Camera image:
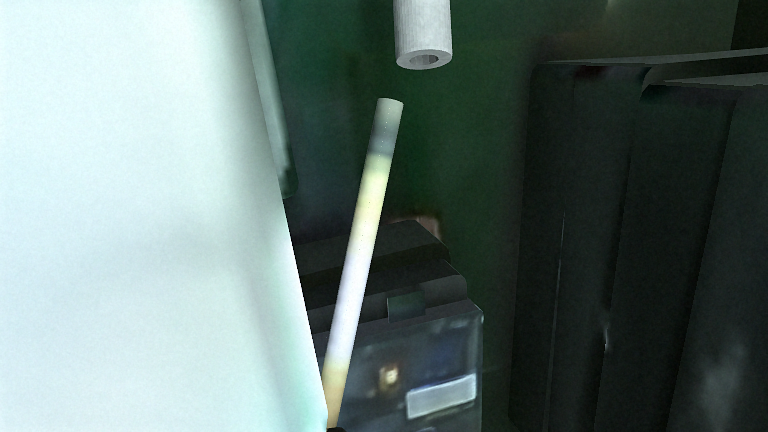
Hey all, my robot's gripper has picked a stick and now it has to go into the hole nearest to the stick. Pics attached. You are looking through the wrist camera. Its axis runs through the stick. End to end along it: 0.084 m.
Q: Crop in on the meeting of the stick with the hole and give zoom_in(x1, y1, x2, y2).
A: zoom_in(240, 0, 530, 290)
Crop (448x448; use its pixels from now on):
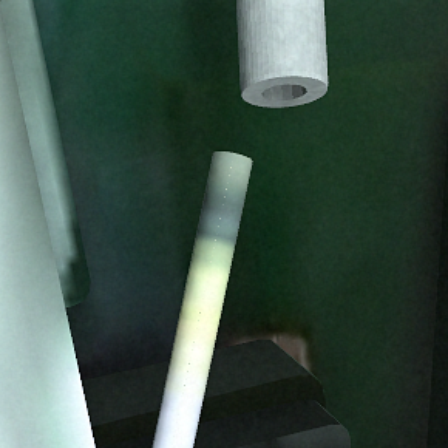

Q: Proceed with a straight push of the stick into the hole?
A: No. Swing the stick's back end 15° right and 2° towards the camera, pivoting on its leading end. Shift the stick 0.0066 m right and 0.0044 m away from the camera. Then push it straight in.

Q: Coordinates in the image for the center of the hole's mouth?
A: [284, 92]

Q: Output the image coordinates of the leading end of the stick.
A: [232, 157]

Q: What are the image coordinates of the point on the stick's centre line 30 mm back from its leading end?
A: [181, 403]

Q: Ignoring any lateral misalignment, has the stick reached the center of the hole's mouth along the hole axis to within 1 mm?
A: No

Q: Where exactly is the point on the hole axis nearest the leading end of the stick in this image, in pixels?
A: [287, 163]
